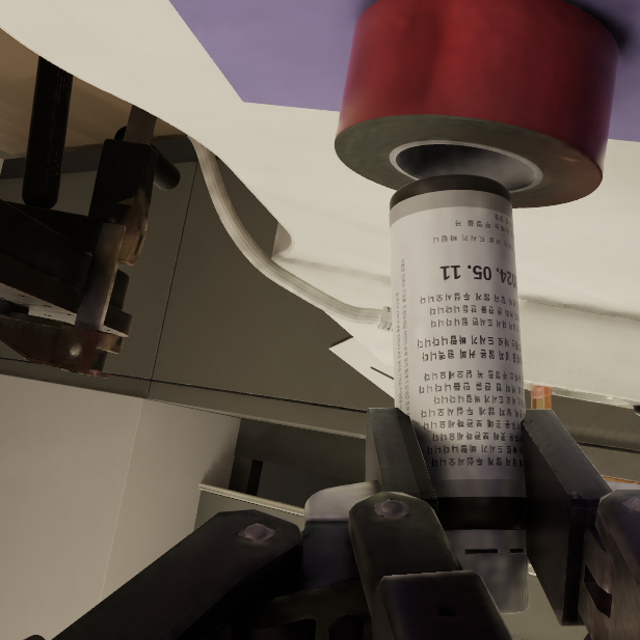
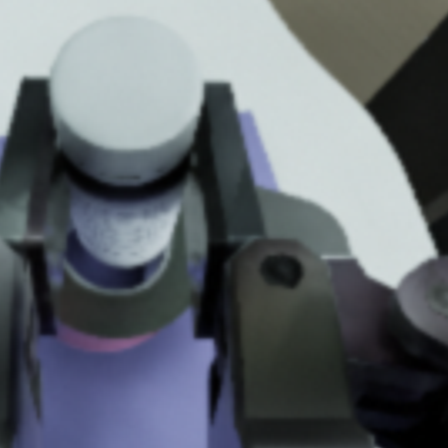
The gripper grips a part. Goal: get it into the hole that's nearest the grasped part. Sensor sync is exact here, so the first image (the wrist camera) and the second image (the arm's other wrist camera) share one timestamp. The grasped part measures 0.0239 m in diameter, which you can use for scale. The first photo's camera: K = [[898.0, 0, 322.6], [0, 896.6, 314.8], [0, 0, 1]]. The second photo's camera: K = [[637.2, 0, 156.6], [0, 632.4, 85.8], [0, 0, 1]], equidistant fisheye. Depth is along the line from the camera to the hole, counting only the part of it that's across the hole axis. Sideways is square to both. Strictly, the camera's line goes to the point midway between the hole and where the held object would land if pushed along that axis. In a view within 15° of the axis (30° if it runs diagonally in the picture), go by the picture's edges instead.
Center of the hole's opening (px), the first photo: (464,169)
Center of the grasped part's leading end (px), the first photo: (449,194)
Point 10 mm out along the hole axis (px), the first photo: (456,218)
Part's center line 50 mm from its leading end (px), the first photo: (461,449)
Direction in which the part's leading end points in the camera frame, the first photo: [-0.01, -0.97, 0.24]
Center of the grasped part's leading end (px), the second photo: (124,222)
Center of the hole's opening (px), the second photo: (113,238)
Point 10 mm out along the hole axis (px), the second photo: (121,224)
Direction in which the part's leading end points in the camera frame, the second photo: [-0.05, 0.45, 0.89]
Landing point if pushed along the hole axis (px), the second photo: (121,228)
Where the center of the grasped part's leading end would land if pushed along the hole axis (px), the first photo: (453,171)

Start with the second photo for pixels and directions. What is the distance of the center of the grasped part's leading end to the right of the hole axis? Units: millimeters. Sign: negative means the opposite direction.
0.5

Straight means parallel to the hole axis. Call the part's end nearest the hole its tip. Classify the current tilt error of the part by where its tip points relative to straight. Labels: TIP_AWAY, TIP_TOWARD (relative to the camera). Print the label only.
TIP_AWAY

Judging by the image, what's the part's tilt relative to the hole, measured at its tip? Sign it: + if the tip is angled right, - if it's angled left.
7°

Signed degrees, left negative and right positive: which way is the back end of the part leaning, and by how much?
-7°

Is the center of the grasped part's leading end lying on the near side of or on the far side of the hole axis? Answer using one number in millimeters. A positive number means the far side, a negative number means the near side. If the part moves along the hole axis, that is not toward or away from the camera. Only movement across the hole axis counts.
3.3

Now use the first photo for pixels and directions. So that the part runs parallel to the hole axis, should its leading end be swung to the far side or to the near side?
Near side

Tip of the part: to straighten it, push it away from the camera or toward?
Toward
